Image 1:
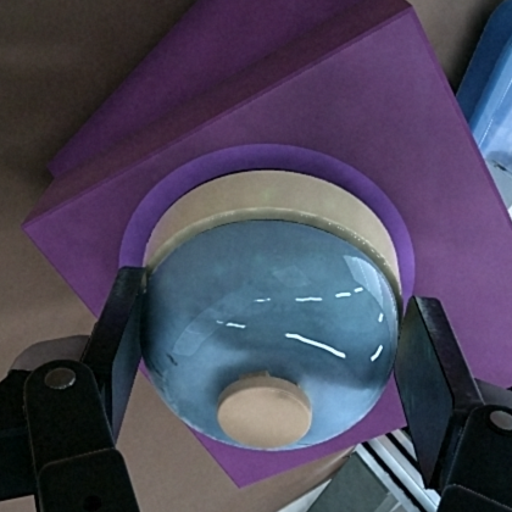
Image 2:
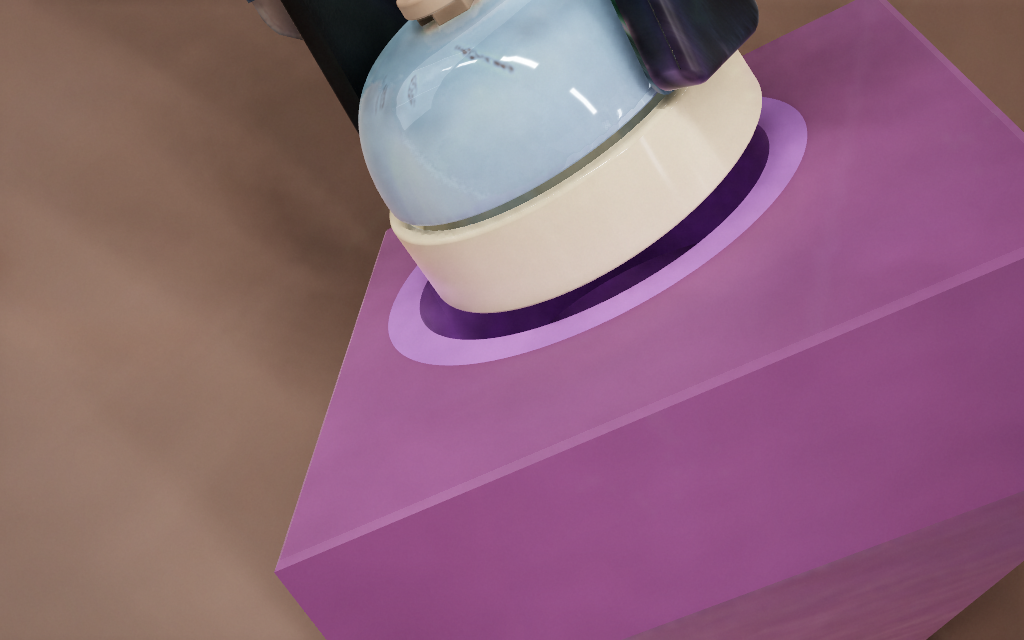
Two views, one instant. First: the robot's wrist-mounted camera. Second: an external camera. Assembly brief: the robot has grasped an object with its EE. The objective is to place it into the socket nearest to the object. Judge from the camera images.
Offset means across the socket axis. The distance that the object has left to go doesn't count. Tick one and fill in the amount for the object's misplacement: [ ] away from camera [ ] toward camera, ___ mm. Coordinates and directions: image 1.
Toward camera, 4.4 mm
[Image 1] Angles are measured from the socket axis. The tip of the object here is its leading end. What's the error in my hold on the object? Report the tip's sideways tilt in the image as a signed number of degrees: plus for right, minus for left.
2°
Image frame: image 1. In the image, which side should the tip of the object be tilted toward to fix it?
Left
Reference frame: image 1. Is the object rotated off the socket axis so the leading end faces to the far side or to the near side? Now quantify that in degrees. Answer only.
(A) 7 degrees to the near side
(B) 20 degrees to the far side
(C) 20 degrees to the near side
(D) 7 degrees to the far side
A
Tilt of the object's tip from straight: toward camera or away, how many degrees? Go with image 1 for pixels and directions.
Toward, 7°
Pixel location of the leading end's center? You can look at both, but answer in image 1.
(269,277)
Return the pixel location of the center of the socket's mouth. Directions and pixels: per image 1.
(265,281)
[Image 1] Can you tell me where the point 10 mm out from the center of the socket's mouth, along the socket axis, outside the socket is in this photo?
(265,302)
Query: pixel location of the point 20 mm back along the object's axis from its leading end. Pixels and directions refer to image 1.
(267,332)
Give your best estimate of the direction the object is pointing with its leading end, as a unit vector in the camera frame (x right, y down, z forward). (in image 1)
[0.07, -0.55, 0.83]
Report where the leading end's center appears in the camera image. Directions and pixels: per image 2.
(590,182)
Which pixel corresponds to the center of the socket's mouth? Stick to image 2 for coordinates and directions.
(586,219)
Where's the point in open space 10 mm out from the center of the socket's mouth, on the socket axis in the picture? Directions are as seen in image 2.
(561,172)
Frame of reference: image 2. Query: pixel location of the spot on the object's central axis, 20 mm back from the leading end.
(529,92)
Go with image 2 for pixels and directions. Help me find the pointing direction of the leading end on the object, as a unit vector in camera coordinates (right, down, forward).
[0.54, 0.71, 0.45]
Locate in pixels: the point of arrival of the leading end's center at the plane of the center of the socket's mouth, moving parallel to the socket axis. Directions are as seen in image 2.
(602,205)
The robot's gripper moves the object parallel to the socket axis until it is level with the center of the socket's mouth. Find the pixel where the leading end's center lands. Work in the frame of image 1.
(269,267)
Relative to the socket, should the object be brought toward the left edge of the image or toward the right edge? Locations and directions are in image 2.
It should be brought toward the left edge.
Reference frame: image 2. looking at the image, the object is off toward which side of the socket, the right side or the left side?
the right side
